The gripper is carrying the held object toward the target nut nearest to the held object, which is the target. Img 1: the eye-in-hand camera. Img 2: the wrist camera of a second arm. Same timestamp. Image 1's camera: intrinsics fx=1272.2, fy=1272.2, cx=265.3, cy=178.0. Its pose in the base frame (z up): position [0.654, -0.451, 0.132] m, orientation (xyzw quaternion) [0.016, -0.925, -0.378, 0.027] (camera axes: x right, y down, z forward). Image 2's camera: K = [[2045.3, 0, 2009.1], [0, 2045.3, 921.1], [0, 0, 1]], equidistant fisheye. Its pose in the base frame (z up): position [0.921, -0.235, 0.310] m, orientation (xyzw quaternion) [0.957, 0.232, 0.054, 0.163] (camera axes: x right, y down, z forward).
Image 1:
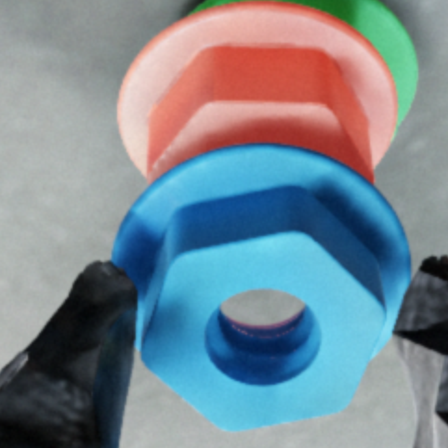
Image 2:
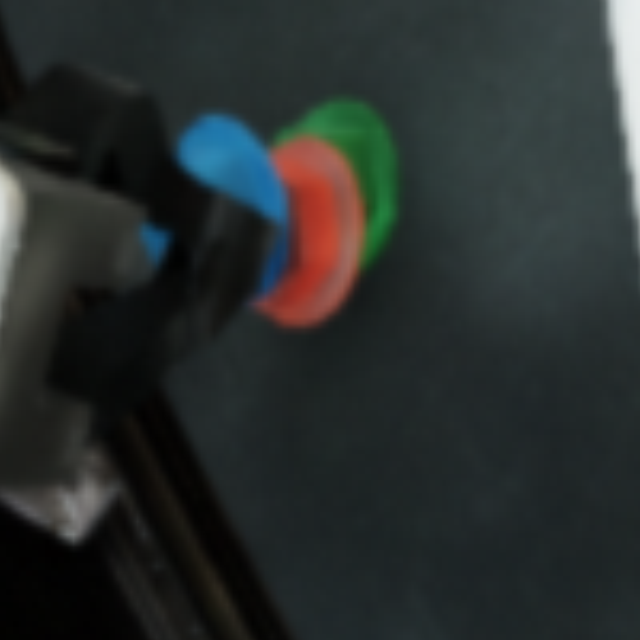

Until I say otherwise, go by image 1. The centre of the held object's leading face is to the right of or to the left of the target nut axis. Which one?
Left
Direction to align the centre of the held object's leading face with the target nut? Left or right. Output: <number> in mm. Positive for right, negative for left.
1
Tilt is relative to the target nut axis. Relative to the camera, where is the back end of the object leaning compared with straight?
Toward the camera
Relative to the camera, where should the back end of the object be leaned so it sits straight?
Away from the camera
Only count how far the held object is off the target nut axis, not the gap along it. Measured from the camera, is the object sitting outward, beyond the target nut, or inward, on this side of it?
Outward
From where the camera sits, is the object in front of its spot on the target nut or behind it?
behind
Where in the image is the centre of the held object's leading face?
(260, 273)
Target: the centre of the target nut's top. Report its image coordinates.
(261, 183)
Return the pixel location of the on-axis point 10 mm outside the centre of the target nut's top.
(264, 247)
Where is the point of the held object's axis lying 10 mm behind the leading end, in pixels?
(262, 323)
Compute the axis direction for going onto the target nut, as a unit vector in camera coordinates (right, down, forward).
[-0.04, -0.70, 0.71]
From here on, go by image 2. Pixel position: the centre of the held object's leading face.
(232, 209)
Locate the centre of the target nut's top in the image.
(257, 237)
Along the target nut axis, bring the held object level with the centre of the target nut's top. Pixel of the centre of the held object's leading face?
(265, 205)
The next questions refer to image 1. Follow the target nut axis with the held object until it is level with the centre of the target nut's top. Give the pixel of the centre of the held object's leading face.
(258, 218)
